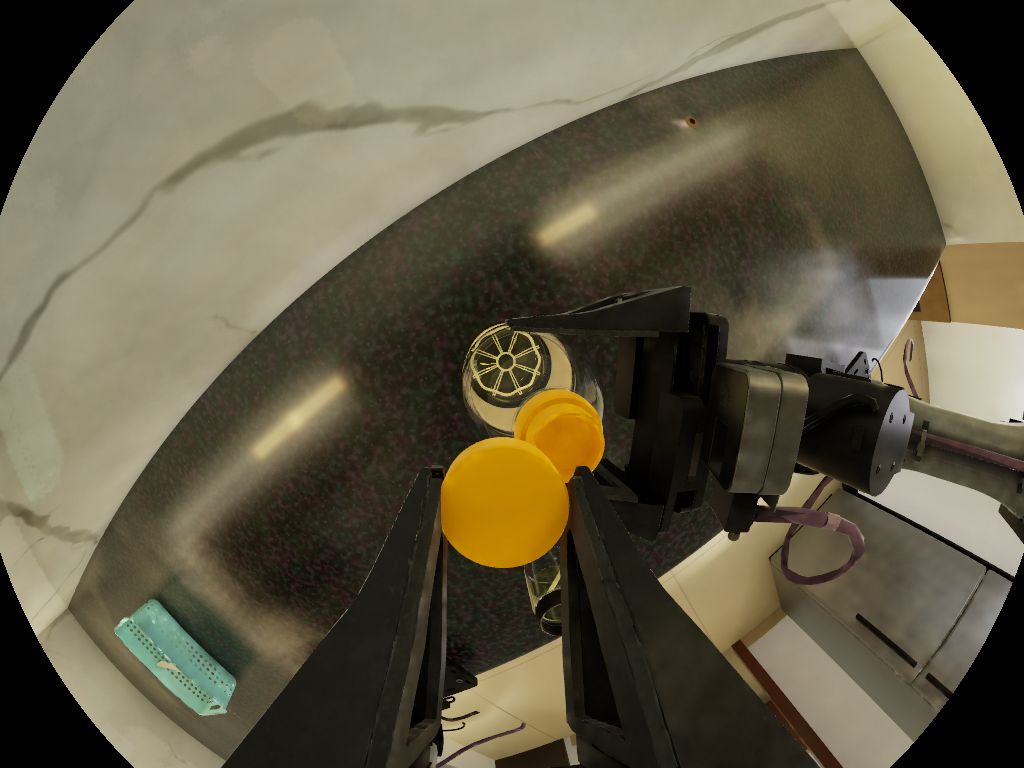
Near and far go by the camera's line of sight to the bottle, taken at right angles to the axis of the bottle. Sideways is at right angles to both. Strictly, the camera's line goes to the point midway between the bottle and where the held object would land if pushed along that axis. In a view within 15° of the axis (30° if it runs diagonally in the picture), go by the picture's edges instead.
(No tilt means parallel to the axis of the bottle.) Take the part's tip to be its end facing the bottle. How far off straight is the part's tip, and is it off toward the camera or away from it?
10°, away from the camera
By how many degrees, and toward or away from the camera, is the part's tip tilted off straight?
10 degrees, away from the camera.
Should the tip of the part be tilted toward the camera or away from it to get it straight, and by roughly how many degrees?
Toward the camera, 10°
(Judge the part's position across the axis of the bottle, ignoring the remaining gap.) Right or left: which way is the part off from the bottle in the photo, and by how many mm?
Left, 22 mm
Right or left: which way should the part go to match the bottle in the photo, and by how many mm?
Right, 22 mm
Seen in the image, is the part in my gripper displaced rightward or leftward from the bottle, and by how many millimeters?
Leftward, 22 mm
